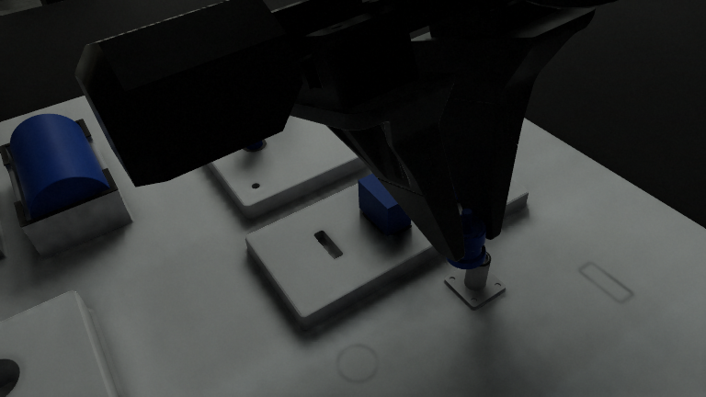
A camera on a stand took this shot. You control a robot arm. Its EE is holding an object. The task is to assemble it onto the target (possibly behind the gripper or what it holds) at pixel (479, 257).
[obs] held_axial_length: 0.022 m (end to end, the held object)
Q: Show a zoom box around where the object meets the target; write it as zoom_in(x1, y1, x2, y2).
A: zoom_in(410, 190, 510, 290)
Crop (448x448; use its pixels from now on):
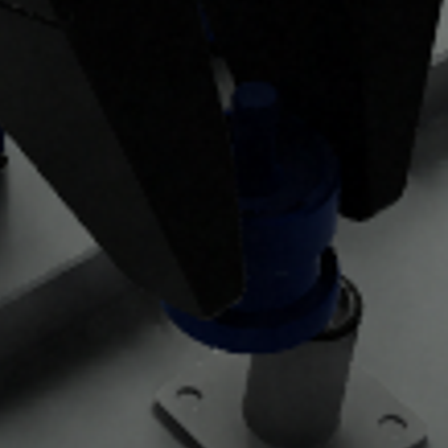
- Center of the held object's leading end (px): (247, 291)
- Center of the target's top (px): (312, 298)
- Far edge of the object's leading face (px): (259, 229)
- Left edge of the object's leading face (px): (158, 279)
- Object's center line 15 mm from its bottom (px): (253, 160)
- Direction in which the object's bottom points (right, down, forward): [0.11, 0.75, 0.65]
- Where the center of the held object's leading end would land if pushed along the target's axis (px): (244, 312)
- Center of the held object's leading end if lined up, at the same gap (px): (316, 278)
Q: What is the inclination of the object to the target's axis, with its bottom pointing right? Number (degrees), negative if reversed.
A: 4.5
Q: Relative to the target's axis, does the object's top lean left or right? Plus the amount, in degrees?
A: Left, 4.5°
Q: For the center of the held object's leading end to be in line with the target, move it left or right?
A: Right
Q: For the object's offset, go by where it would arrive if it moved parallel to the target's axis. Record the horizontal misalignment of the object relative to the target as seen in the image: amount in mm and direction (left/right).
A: 5 mm left
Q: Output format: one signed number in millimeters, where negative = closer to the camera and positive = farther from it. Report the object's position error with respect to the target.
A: -3
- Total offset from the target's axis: 6 mm
